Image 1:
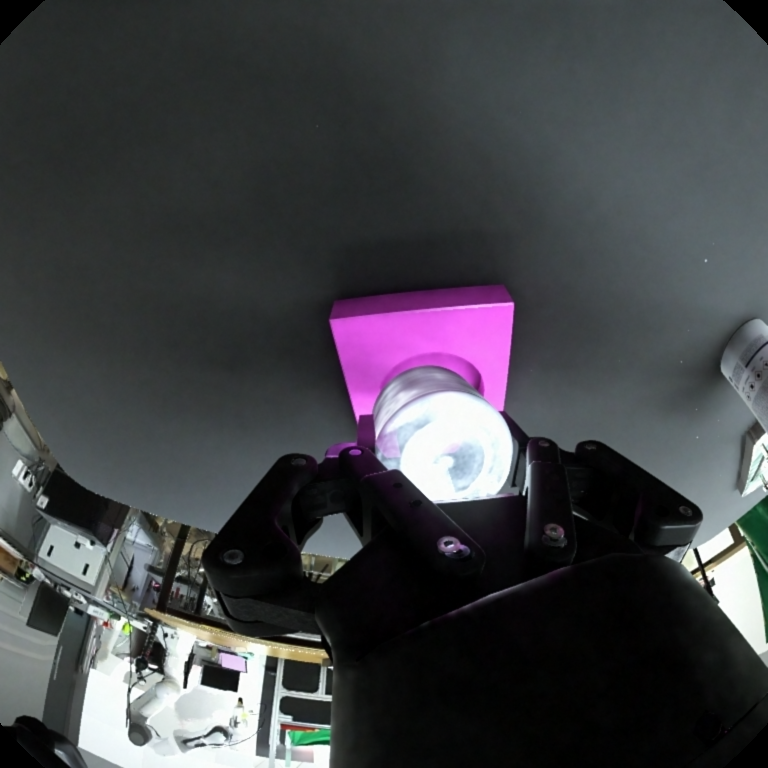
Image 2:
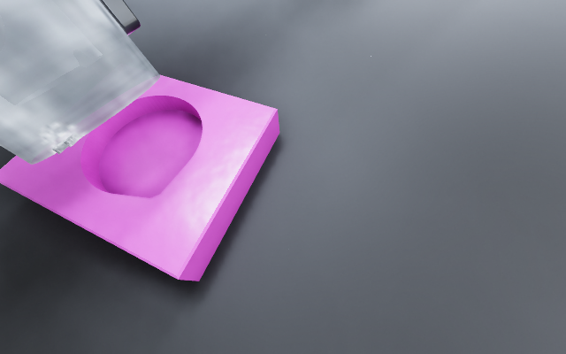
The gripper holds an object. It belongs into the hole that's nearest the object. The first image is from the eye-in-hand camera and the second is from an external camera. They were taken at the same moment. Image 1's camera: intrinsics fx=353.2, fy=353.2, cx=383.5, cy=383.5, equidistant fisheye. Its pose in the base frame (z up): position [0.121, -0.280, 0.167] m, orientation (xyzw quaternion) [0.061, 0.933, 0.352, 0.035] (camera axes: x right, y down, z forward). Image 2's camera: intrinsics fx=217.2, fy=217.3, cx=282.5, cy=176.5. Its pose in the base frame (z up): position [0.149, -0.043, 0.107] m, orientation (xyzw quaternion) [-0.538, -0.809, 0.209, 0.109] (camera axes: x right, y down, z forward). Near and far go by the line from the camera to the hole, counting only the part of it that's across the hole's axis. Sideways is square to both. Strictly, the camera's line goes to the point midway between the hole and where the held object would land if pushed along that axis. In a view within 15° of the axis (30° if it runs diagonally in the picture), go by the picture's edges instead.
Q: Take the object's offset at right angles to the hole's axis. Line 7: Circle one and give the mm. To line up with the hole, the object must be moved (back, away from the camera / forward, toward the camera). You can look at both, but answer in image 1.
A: Back, away from the camera, 2.7 mm
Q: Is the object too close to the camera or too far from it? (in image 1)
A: Too close
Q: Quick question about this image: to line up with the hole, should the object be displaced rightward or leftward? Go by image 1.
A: It should be displaced rightward.
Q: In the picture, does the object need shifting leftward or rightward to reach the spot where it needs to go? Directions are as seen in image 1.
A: It needs shifting rightward.
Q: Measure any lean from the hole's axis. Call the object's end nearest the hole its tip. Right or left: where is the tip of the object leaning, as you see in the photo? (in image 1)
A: left
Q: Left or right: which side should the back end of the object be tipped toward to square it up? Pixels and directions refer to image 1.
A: Left
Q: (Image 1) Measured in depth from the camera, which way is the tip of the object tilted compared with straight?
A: Away from the camera
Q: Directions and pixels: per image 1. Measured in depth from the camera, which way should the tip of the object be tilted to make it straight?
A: Toward the camera
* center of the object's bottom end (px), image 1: (424, 424)
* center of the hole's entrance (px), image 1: (429, 398)
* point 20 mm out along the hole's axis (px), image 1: (431, 424)
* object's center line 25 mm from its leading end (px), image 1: (431, 442)
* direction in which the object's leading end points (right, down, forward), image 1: [-0.04, -0.24, 0.97]
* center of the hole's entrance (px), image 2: (143, 141)
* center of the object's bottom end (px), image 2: (99, 115)
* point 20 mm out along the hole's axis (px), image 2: (114, 113)
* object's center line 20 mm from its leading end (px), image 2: (45, 69)
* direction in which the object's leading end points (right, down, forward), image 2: [0.41, 0.66, 0.64]
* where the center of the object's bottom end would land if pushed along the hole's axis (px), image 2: (133, 146)
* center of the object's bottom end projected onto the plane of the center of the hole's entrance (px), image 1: (421, 395)
